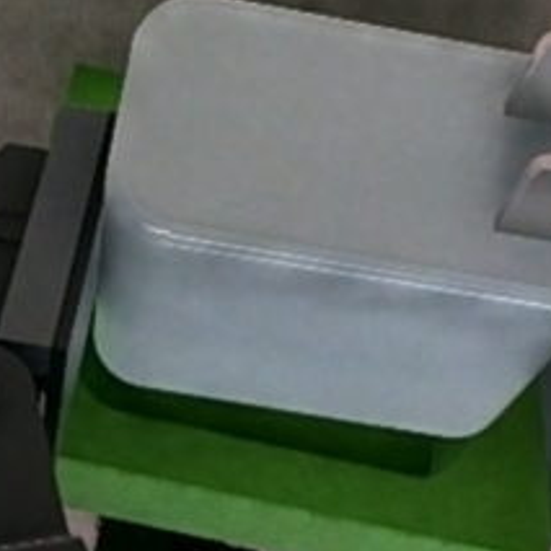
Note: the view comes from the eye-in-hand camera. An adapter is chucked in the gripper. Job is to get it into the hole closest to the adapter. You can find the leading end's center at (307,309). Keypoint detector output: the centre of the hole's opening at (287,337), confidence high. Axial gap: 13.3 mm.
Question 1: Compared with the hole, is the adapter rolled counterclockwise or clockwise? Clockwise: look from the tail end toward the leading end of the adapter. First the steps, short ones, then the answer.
Across its leading end, its midline runs from (106,275) to (504,343)
Matched to the hole, that would run from (107,268) to (503,350)
So it's rolled about 2° counterclockwise
So: Counterclockwise
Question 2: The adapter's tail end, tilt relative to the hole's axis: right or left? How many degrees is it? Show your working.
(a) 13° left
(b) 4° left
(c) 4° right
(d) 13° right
Leading end at (307,309)
50 mm back along its center line: (377,151)
If it were straight, that would be at (412,164)
The difference has a component of 34.2 px left
At about 9.82 px/mm, that's 34.2 / 9.82 = 3.5 mm
Its tail end leans asin(3.5 / 50) = 4° that way, so its leading end points right
So: b
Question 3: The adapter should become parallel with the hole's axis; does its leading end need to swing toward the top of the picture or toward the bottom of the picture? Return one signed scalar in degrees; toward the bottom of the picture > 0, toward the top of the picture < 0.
-1
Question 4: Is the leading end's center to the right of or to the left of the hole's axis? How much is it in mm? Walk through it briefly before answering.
Leading end at (307,309), hole at (287,337)
Gap along the axis ≈ 13.3 mm
Pushed straight in, it lands at (286,338)
Its miss has a component of 0.2 px left
Scale that way ≈ 7.39 px/mm
Offset = 0.2 / 7.39 = 0.0 mm
So: 0.0 mm
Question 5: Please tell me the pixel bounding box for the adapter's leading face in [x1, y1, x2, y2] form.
[85, 176, 512, 448]
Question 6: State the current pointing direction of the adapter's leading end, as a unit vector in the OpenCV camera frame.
[-0.16, 0.43, 0.89]
